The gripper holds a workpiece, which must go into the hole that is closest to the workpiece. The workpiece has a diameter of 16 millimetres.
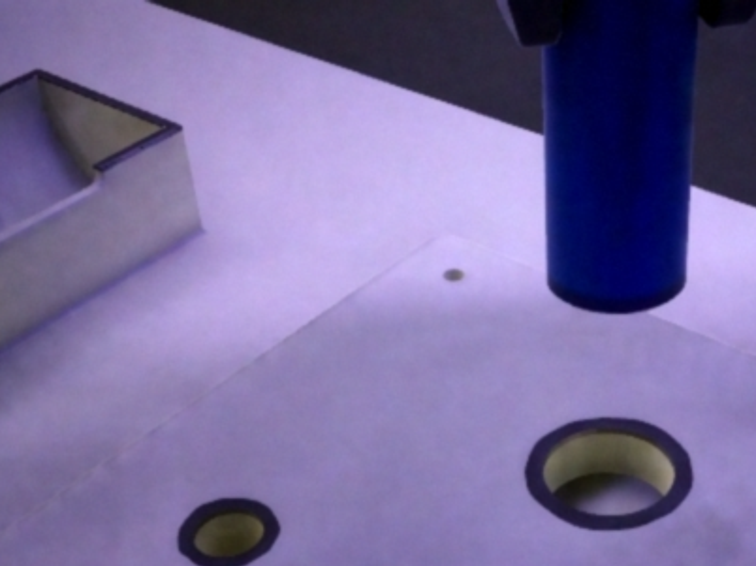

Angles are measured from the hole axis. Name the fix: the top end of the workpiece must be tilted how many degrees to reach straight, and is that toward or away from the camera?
6 degrees toward the camera
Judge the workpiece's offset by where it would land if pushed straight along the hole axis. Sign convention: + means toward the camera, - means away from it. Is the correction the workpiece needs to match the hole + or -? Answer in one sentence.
The correction is -.
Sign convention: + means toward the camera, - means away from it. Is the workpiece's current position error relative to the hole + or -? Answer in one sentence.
The error is +.
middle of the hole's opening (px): (608, 470)
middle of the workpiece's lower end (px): (616, 281)
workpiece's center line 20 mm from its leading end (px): (618, 115)
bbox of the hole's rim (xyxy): [542, 428, 674, 515]
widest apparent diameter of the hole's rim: 132 px
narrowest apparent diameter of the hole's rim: 87 px
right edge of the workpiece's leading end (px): (686, 282)
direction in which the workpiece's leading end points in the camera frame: [0.03, 0.82, 0.58]
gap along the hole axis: 30.4 mm
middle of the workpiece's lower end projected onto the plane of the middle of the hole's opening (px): (611, 478)
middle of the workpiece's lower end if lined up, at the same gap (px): (613, 274)
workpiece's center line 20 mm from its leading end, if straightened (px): (619, 123)
